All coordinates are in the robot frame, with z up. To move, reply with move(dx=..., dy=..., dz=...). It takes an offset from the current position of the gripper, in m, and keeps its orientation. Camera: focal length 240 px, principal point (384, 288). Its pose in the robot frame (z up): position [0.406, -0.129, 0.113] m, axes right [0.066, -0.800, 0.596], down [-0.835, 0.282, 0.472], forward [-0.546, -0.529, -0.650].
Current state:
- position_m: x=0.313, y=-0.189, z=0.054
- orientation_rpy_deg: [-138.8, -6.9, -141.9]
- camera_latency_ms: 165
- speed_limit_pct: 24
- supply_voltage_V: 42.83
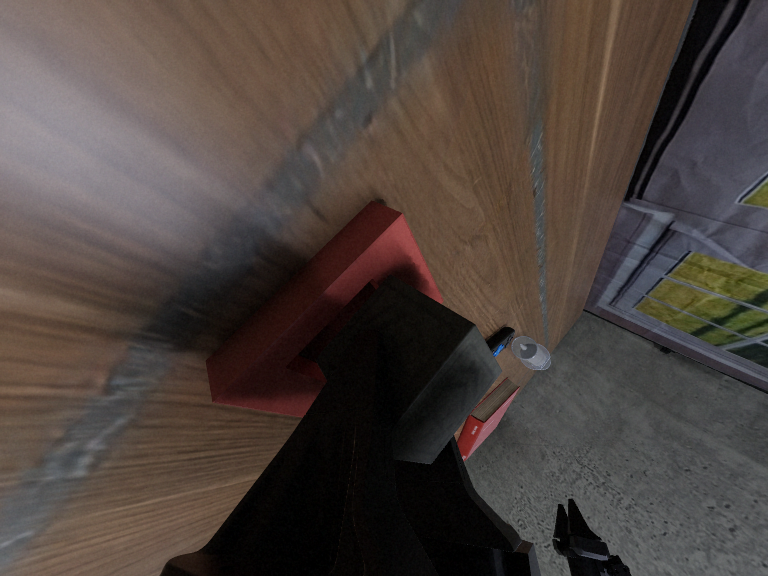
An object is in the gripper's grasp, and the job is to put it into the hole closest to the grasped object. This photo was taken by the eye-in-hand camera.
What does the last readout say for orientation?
[-138.8, -6.9, -141.9]
